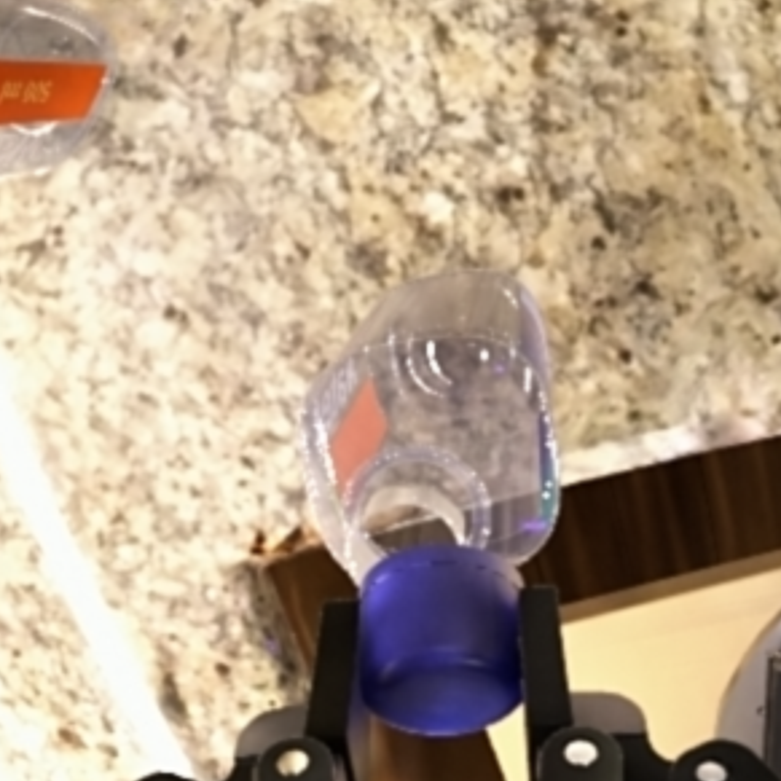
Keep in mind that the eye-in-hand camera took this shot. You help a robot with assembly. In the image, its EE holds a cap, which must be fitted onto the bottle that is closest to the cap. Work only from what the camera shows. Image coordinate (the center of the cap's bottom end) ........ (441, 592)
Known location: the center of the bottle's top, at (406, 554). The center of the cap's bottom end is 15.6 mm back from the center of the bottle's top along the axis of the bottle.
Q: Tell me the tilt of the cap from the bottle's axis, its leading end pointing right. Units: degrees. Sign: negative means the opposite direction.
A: -10

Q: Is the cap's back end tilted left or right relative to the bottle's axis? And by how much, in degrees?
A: right, 10 deg

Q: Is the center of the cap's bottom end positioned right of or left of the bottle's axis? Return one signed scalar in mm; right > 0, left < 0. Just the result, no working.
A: 8.2

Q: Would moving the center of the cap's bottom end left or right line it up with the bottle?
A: left

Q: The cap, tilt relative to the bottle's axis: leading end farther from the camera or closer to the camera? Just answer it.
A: closer

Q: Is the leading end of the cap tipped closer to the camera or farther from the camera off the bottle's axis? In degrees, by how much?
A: closer, 27 deg
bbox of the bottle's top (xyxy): [344, 496, 468, 609]
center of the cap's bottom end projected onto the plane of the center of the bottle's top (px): (447, 556)
